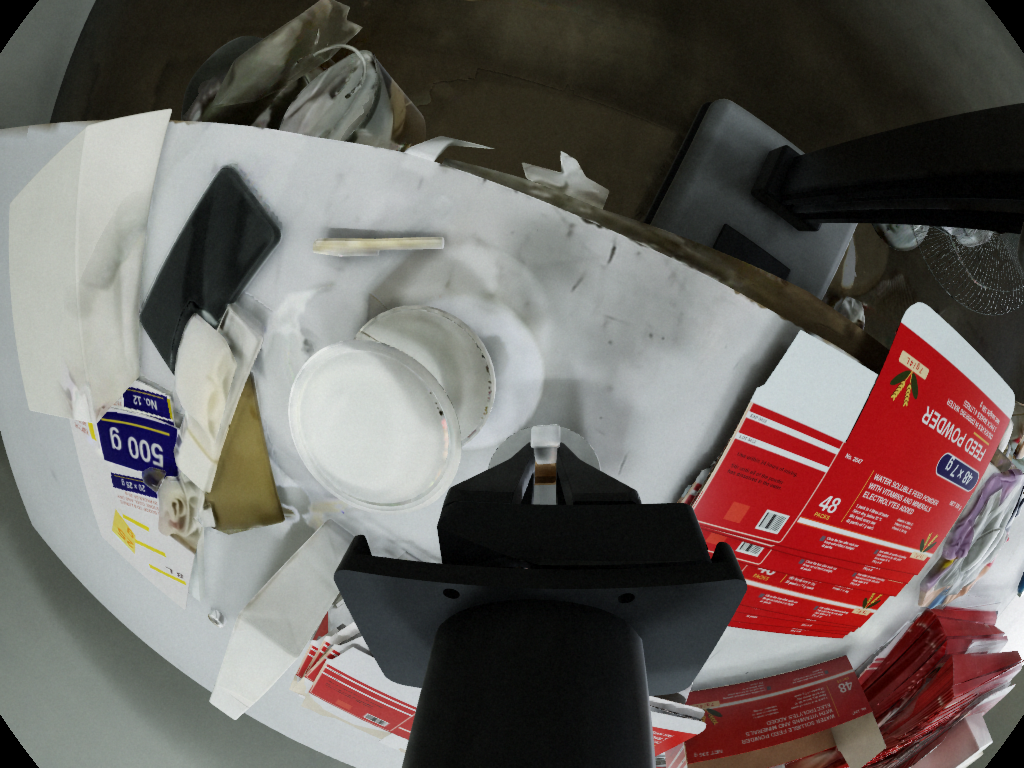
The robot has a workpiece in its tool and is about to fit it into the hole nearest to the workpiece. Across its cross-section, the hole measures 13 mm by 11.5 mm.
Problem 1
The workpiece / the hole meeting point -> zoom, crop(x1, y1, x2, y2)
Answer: crop(490, 410, 590, 510)
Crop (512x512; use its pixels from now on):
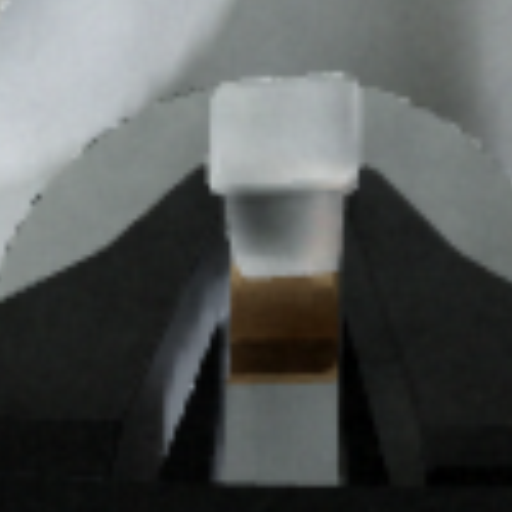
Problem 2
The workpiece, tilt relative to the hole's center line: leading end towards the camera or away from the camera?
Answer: away
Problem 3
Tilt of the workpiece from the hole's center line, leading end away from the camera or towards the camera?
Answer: away
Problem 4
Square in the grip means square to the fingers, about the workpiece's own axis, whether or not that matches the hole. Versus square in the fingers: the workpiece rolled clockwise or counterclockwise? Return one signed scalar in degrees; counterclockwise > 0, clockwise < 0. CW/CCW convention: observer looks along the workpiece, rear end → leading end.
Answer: +1
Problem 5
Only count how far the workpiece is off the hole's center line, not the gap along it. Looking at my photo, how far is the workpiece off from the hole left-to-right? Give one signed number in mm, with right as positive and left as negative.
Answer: +2.4 mm
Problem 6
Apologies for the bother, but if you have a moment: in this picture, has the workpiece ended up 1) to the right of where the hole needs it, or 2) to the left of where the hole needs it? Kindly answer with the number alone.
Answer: 1
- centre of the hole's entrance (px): (274, 323)
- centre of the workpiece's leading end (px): (288, 232)
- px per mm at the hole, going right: 10.0
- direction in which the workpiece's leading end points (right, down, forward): [0.11, 0.47, 0.88]
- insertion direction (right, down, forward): [0.12, 0.60, 0.79]
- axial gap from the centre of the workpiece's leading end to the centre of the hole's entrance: 18.5 mm
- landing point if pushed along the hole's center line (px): (298, 317)
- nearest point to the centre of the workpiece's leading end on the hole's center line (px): (263, 239)
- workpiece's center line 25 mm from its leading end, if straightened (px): (273, 93)
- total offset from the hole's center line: 2.4 mm
